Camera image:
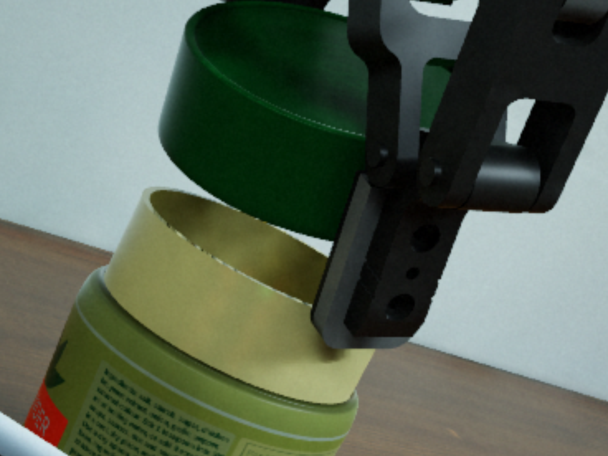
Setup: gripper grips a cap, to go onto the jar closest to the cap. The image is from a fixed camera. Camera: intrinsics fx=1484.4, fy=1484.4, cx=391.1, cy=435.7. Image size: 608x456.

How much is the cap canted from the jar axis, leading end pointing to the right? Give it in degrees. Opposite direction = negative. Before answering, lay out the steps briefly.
Leading end at [313, 164]
20 mm back along its center line: [338, 79]
If it were straight, that would be at [354, 80]
The difference has a component of 15.2 px to the left
At about 4.76 px/mm, that's 15.2 / 4.76 = 3.2 mm
Its tail end leans asin(3.2 / 20) = 9° that way, so its leading end points to the right
Final answer: 9
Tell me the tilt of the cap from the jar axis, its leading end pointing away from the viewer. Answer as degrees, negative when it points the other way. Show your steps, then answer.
If it were straight, the cap would be seen about 82° from end-on
It's seen about 66° from end-on
Its tail end leans 82 - 66 = 16° toward the viewer, so its leading end points away from the viewer
Final answer: 16
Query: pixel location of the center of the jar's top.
[269, 253]
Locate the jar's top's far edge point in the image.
[281, 229]
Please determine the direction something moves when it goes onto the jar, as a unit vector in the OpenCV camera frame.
[-0.46, 0.84, 0.28]
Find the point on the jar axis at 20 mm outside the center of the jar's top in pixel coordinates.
[310, 173]
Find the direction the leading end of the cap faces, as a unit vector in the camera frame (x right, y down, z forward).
[-0.29, 0.79, 0.54]
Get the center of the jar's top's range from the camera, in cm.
33.3 cm
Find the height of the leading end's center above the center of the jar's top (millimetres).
22.1
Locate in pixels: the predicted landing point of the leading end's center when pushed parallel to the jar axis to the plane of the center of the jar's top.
[268, 253]
